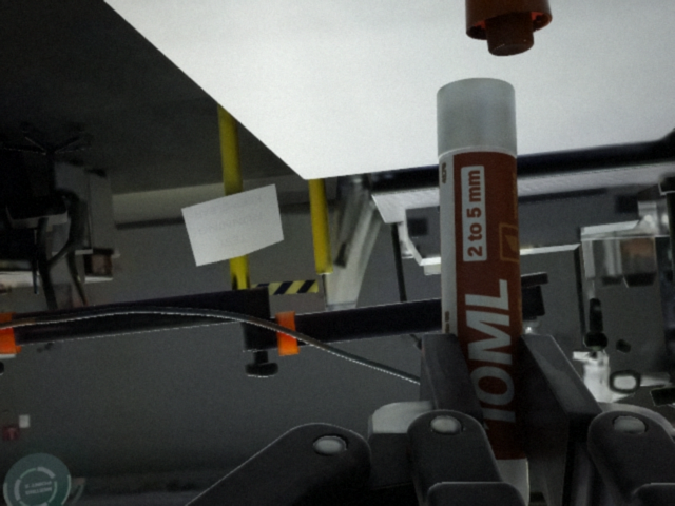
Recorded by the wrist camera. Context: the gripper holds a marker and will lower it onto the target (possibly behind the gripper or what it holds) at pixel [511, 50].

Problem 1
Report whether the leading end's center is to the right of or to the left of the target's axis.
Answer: left
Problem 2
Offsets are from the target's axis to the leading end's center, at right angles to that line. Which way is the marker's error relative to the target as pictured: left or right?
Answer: Left
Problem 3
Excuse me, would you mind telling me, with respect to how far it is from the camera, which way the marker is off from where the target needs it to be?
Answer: Too far from the camera
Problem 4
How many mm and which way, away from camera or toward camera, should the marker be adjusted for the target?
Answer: 3.7 mm toward the camera.
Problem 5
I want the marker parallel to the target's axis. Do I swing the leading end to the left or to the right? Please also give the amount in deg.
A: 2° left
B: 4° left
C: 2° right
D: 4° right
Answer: B
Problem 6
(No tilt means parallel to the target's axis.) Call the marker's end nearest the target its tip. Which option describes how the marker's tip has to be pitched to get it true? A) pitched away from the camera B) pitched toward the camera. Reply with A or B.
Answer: B
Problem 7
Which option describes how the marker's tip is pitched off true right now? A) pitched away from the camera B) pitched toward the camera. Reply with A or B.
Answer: A
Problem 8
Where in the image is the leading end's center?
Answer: [475, 92]
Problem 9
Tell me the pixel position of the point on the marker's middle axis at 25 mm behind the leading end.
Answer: [478, 197]
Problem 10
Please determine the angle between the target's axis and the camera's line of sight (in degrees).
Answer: 74
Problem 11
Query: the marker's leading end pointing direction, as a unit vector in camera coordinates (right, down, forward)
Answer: [0.01, -0.98, 0.18]
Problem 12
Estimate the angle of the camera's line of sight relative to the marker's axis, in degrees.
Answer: 68
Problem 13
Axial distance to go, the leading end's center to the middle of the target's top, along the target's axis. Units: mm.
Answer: 7.4 mm
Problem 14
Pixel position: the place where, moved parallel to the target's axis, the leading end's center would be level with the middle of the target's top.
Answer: [471, 60]
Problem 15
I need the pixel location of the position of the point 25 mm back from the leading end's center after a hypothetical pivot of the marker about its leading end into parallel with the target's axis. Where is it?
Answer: [487, 199]
